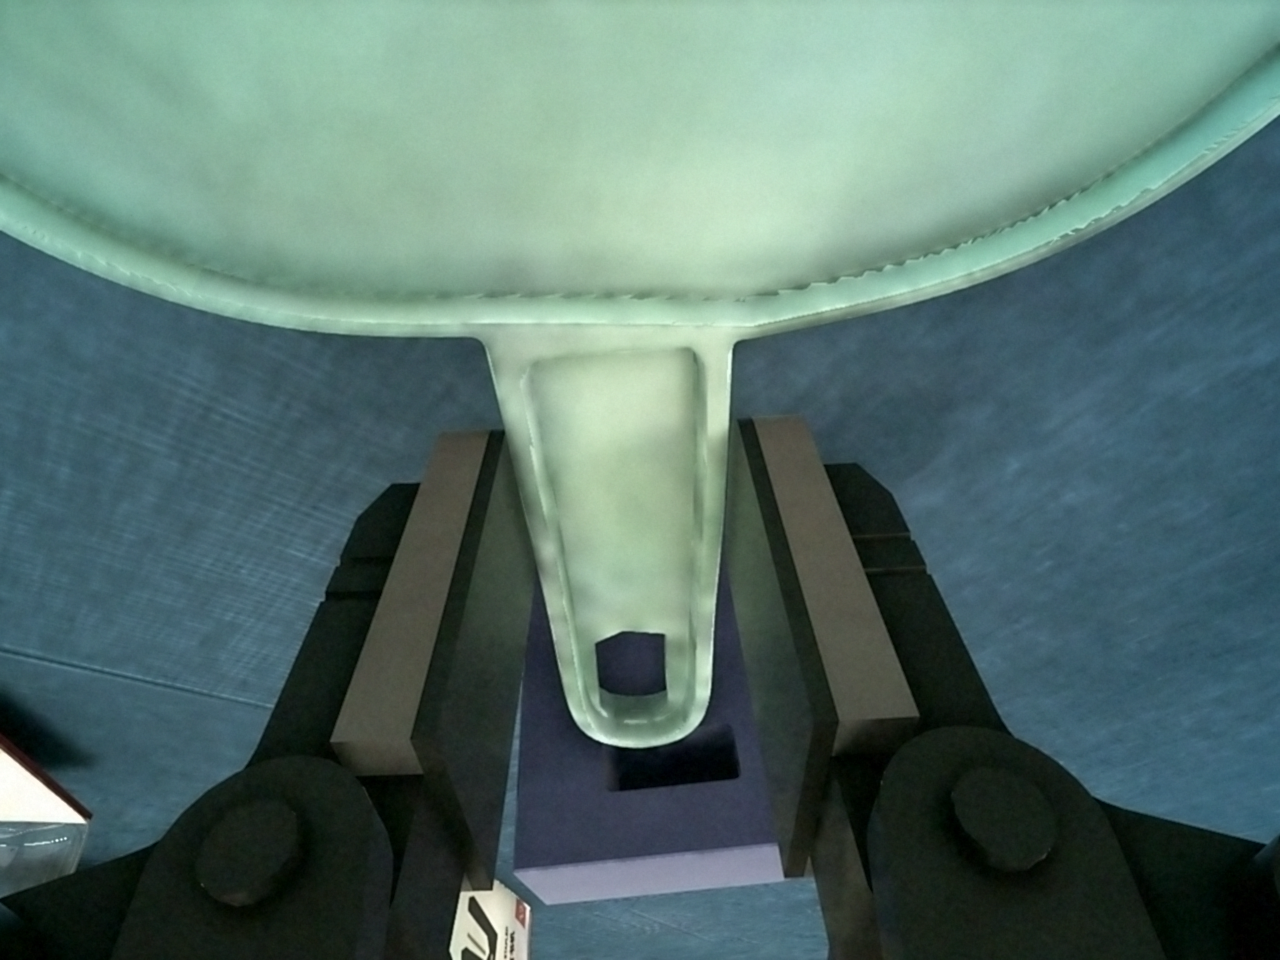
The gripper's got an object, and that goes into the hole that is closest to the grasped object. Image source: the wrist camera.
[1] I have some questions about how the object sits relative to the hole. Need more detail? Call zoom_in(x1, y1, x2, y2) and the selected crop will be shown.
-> zoom_in(390, 380, 900, 890)
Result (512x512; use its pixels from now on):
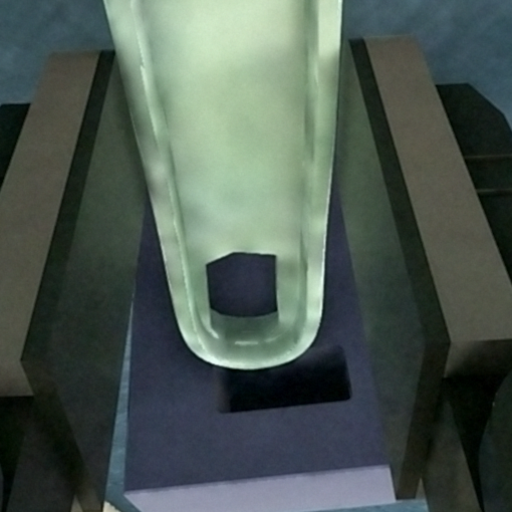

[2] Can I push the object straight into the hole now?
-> No. Tilt the object's tail end 6° left and 3° towards the camera, pivoting on its leading end. Shift the object 3.0 mm right and 5.7 mm towards the camera. Then slide it straight in.

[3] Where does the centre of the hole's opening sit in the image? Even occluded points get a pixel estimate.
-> [281, 378]

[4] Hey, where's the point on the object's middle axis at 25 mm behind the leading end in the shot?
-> [244, 262]

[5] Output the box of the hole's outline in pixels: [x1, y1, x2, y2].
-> [213, 344, 353, 415]

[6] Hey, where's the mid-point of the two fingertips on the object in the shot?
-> [238, 152]

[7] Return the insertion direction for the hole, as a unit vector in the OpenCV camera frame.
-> [0.14, 0.65, 0.75]

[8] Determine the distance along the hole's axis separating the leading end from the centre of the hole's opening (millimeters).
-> 2.1

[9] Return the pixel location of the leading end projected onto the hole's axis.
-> [279, 374]

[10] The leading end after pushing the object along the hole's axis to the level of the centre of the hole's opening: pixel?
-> [253, 352]
